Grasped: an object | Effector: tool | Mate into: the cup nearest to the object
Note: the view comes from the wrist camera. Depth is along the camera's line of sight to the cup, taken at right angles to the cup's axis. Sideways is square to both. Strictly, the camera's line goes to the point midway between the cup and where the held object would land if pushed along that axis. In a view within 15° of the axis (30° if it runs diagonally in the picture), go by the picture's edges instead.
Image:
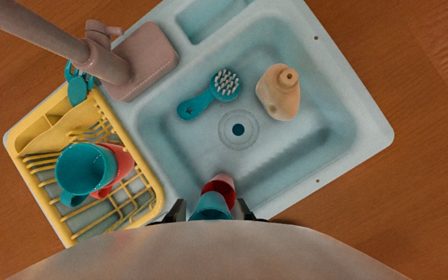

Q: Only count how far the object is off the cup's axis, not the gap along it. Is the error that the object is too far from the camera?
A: Yes
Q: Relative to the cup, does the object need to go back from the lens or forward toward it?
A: Forward toward the lens, 8.0 mm.
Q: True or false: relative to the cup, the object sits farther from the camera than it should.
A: True
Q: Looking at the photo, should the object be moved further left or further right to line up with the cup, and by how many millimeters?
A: Further right, 3.6 mm
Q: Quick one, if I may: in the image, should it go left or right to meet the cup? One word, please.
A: right
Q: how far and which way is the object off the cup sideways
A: 3.6 mm left
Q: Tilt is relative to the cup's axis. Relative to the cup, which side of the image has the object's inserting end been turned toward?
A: Left
